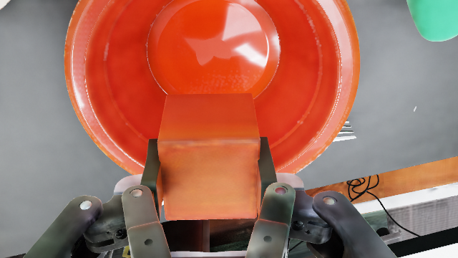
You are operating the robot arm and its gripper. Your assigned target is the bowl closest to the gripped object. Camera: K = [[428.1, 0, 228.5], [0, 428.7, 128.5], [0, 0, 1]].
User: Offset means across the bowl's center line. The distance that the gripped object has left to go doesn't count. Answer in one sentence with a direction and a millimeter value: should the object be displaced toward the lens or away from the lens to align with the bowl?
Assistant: It should be displaced 13 mm toward the lens.
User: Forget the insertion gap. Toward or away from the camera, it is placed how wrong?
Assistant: Too far away from the camera
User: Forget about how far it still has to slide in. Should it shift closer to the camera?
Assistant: Yes
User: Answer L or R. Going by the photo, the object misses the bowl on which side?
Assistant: L
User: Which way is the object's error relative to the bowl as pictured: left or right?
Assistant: Left
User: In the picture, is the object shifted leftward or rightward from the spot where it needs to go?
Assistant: It's shifted leftward.
